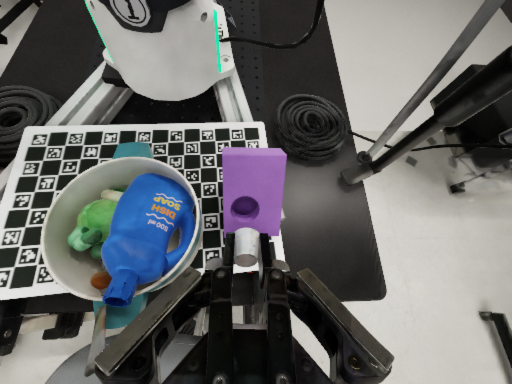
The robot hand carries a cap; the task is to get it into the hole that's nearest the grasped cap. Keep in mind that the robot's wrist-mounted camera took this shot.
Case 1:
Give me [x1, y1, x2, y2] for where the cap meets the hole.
[190, 190, 290, 290]
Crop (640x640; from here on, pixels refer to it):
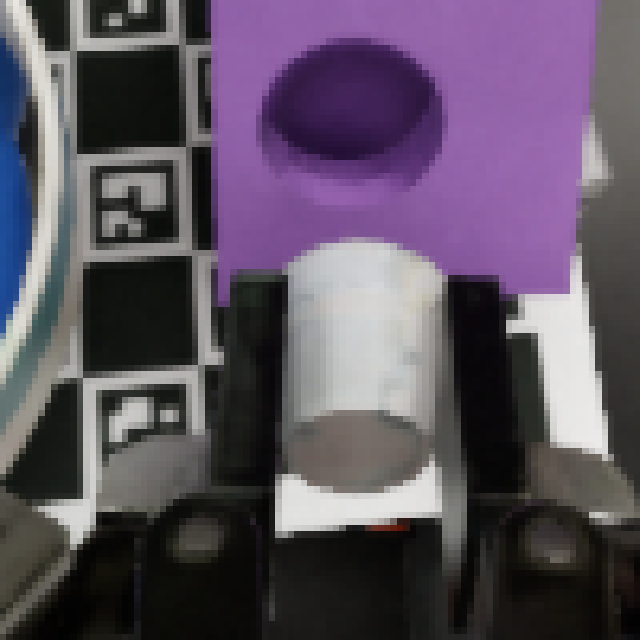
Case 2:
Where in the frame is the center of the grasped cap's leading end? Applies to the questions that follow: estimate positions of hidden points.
(360, 299)
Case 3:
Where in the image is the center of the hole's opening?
(352, 126)
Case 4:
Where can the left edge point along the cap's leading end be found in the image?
(267, 305)
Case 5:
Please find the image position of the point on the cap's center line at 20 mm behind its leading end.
(358, 426)
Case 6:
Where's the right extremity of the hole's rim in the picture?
(446, 113)
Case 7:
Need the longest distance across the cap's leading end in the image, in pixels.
183 px
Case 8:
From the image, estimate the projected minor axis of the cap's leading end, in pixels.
121 px
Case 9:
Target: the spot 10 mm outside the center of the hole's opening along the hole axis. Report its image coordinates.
(356, 160)
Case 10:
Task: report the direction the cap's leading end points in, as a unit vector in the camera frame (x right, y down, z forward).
[-0.02, -0.63, 0.78]
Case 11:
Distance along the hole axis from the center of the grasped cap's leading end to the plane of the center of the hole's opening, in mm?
21 mm
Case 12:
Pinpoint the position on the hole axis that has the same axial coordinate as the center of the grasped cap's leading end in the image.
(362, 203)
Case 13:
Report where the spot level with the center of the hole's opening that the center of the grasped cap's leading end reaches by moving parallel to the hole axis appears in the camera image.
(350, 216)
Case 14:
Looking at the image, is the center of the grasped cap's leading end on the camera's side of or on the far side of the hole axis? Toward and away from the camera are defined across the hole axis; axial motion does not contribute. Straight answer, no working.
Far side
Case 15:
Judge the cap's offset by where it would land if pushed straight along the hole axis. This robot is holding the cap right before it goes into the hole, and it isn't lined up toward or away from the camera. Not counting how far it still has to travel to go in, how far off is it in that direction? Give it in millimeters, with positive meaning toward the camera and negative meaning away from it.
-15 mm
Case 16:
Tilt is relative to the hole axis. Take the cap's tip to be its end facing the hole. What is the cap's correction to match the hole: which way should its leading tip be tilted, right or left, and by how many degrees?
Left, 6 degrees
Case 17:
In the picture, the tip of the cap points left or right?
right
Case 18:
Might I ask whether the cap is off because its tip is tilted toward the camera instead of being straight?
Yes
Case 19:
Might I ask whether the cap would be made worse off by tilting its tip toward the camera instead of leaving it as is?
Yes
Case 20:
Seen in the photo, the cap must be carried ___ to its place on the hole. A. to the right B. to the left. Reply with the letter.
A
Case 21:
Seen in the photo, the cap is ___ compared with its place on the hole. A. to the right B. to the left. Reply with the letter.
B
